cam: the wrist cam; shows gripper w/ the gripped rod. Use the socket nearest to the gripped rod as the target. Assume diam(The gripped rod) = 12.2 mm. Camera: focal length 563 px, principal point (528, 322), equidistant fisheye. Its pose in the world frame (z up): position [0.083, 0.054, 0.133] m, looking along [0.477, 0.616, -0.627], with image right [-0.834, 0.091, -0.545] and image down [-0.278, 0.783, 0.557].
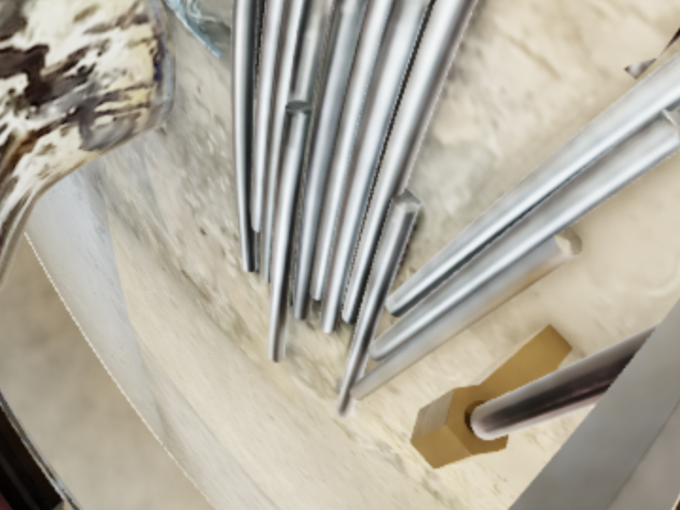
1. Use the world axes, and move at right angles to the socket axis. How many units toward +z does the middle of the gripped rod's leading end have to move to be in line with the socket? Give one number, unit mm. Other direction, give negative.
-3.9
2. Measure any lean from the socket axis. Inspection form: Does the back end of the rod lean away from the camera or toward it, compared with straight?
The back end leans 2.4° toward the camera.
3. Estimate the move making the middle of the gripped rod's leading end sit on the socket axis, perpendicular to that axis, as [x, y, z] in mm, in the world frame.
[0.5, -0.5, -3.9]
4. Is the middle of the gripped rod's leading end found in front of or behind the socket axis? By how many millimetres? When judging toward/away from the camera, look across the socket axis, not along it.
3.4 mm in front
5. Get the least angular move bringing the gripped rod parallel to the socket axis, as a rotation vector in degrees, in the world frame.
[2, -2, 1]
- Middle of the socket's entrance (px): (480, 418)
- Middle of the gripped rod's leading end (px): (485, 422)
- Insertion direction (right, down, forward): [-0.53, 0.35, 0.77]
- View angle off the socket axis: 30.4°
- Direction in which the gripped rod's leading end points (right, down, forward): [-0.51, 0.32, 0.80]
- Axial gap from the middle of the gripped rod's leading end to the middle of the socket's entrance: 7.6 mm
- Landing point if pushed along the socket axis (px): (475, 426)
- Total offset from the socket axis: 4.0 mm
